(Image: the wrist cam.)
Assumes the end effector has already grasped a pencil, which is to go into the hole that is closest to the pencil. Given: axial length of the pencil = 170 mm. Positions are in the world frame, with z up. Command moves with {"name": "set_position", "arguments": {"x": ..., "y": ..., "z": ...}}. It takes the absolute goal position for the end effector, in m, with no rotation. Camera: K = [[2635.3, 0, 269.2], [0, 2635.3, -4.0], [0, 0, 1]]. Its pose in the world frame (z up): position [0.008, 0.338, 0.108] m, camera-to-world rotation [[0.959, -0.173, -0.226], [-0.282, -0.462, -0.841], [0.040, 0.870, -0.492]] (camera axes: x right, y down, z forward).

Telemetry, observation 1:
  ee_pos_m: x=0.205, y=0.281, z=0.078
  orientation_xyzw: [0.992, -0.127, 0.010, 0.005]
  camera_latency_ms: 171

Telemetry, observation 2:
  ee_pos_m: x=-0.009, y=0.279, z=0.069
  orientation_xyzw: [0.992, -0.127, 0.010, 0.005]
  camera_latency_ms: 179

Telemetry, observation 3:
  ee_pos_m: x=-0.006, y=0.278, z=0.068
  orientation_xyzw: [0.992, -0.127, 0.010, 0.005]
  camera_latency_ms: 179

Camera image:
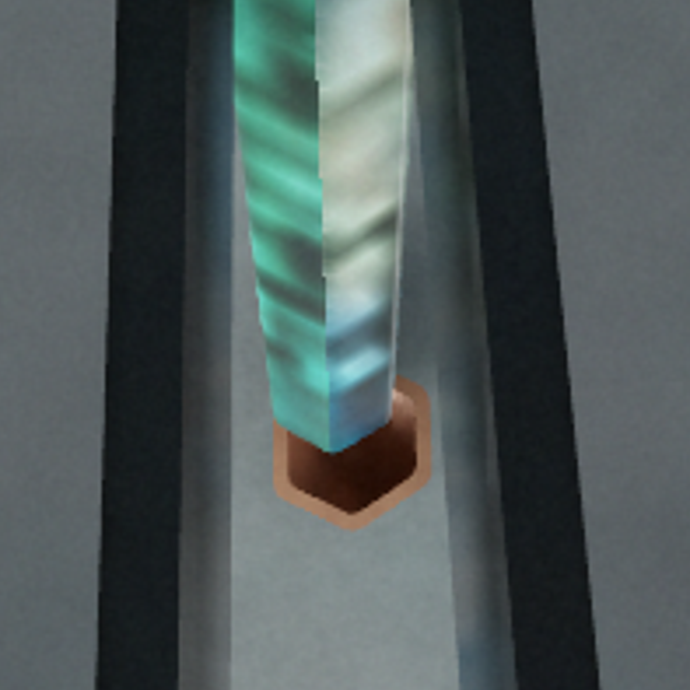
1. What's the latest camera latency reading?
179 ms
